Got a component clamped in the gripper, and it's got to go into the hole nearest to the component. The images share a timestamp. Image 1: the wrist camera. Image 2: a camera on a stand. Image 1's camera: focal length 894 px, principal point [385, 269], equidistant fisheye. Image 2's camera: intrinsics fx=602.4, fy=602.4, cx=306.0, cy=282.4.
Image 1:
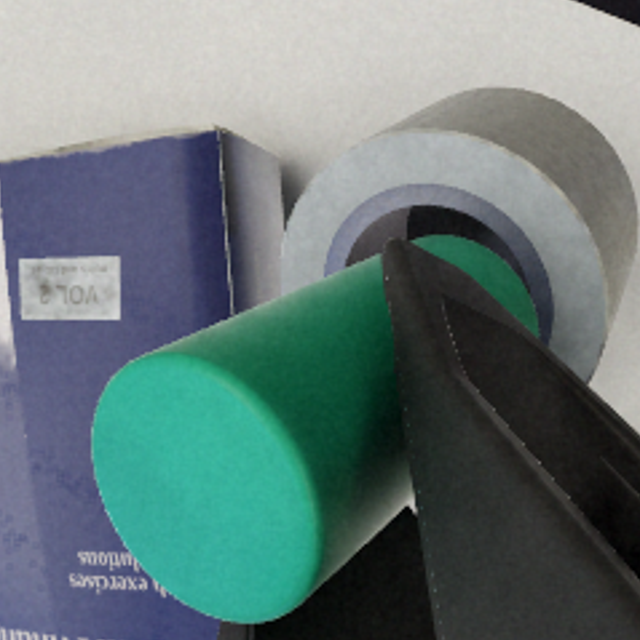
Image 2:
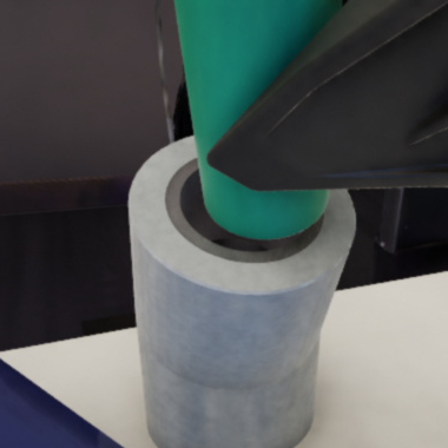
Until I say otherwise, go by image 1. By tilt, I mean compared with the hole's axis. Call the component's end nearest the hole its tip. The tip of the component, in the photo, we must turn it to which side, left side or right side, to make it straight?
left

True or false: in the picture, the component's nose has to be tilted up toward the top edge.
True

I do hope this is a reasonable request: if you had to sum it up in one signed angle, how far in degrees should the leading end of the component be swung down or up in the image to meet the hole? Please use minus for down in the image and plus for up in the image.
+6°

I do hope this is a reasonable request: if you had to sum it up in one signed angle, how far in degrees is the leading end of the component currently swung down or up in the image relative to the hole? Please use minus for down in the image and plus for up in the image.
-6°

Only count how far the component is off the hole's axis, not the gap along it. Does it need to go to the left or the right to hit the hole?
left

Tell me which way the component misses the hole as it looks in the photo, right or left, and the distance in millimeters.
Right, 4 millimeters

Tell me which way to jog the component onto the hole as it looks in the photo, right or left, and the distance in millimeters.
Left, 4 millimeters

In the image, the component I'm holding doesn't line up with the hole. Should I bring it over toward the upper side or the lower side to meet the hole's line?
upper
